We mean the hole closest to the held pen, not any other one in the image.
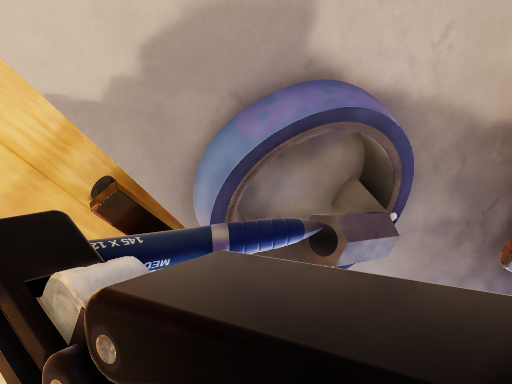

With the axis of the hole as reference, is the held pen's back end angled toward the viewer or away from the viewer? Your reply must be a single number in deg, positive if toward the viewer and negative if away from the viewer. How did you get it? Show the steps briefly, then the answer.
If it were straight, the held pen would be seen about 35° from end-on
It's seen about 39° from end-on
Its back end leans 39 - 35 = 4° away from the viewer, so its leading end points toward the viewer
Final answer: -4

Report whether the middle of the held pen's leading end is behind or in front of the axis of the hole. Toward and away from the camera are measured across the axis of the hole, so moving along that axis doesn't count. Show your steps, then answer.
Leading end at [320, 225], hole at [323, 240]
Gap along the axis ≈ 2.7 mm
Pushed straight in, it lands at [324, 225]
Its miss has a component of 3.0 px toward the viewer
Scale that way ≈ 2.17 px/mm
Offset = 3.0 / 2.17 = 1.4 mm
Final answer: In front

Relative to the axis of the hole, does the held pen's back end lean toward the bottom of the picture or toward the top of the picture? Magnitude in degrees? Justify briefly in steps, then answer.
Leading end at [320, 225]
50 mm back along its center line: [217, 241]
If it were straight, that would be at [225, 233]
The difference has a component of 7.8 px toward the bottom of the picture
At about 3.29 px/mm, that's 7.8 / 3.29 = 2.4 mm
Its back end leans asin(2.4 / 50) = 3° that way, so its leading end points toward the top of the picture
Final answer: Down, 3°

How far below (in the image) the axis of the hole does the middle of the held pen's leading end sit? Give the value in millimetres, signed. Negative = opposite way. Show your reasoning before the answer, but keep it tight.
Leading end at [320, 225], hole at [323, 240]
Gap along the axis ≈ 2.7 mm
Pushed straight in, it lands at [324, 225]
Its miss has a component of 14.4 px toward the top of the picture
Scale that way ≈ 2.63 px/mm
Offset = 14.4 / 2.63 = 5.5 mm
Final answer: -5.5
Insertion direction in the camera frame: [0.67, 0.01, 0.74]
